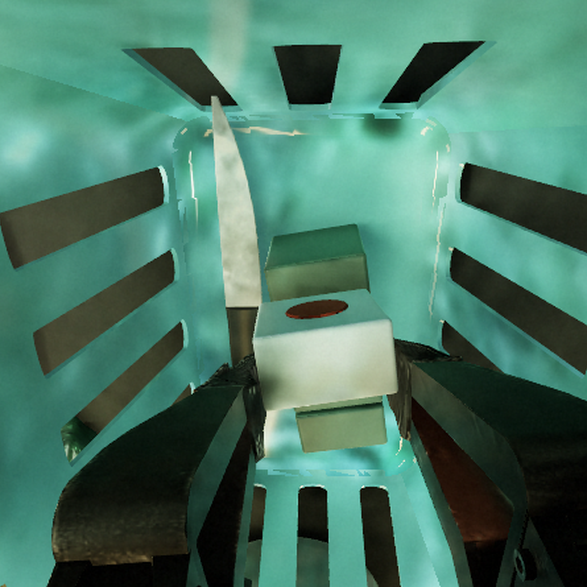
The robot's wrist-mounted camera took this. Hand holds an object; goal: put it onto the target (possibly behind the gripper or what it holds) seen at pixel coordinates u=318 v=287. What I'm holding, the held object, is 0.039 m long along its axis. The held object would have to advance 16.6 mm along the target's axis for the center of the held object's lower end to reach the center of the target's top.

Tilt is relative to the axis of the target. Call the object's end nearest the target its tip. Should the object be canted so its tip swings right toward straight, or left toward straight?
Right
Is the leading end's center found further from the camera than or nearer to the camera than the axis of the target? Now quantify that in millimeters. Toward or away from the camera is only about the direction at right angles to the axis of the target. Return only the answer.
6.5 mm further
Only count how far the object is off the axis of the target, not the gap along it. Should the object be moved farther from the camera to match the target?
No
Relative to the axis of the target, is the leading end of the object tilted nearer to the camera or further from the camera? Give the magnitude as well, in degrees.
11° further
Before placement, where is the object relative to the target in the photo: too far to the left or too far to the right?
It's too far to the left.
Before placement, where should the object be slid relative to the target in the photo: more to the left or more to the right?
It should be slid more to the right.
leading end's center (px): [316, 325]
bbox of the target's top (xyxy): [262, 252, 372, 319]
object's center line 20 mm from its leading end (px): [321, 343]
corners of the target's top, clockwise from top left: [262, 268], [366, 252], [372, 305], [273, 319]
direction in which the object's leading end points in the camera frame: [-0.03, -0.27, 0.96]
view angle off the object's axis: 16°
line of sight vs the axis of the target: 22°
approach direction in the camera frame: [0.03, -0.45, 0.89]
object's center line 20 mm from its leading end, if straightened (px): [317, 356]
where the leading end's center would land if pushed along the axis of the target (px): [316, 304]
